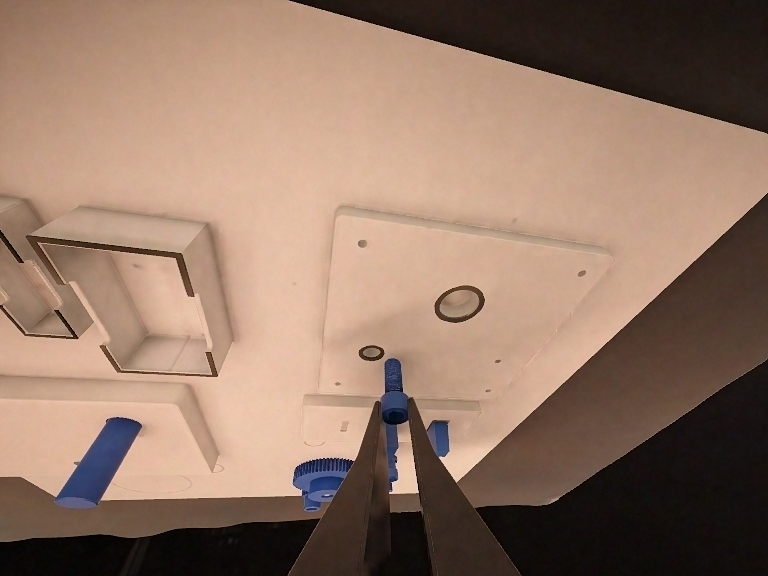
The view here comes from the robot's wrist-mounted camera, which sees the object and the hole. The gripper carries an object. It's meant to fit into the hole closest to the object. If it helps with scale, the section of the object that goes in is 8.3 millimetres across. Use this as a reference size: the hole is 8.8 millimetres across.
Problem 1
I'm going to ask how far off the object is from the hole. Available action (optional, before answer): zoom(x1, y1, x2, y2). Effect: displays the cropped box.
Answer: zoom(330, 320, 430, 420)
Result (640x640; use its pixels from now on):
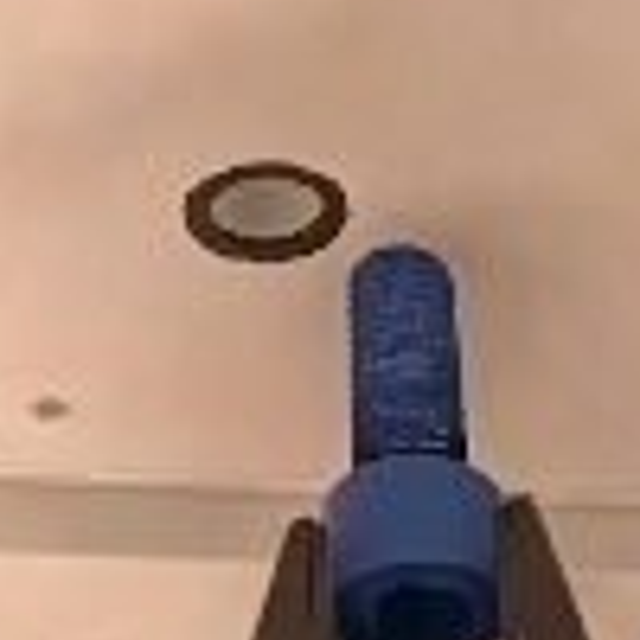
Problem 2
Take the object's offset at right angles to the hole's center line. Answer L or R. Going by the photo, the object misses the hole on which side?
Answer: R
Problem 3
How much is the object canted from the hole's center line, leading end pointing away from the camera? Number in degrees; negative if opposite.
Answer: 6
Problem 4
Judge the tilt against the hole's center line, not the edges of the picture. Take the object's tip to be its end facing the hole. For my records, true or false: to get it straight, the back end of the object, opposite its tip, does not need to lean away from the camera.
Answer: False
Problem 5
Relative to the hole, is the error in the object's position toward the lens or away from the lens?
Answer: Away from the lens
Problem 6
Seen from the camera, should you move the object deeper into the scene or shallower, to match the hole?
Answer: Shallower
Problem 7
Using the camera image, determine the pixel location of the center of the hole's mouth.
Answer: [266, 213]
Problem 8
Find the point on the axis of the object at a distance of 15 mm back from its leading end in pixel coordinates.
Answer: [410, 445]
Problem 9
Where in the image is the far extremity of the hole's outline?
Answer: [270, 248]
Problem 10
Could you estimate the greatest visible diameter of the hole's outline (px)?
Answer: 114
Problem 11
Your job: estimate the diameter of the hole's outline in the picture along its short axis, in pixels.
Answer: 70
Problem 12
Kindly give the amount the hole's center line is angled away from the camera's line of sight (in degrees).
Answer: 53
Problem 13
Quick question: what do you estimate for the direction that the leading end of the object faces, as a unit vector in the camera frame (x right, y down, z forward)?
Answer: [-0.02, -0.56, 0.83]
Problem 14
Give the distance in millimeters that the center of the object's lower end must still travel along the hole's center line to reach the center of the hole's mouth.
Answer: 3.0 mm
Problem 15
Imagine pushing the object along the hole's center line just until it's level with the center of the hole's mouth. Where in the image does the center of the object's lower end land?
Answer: [397, 249]
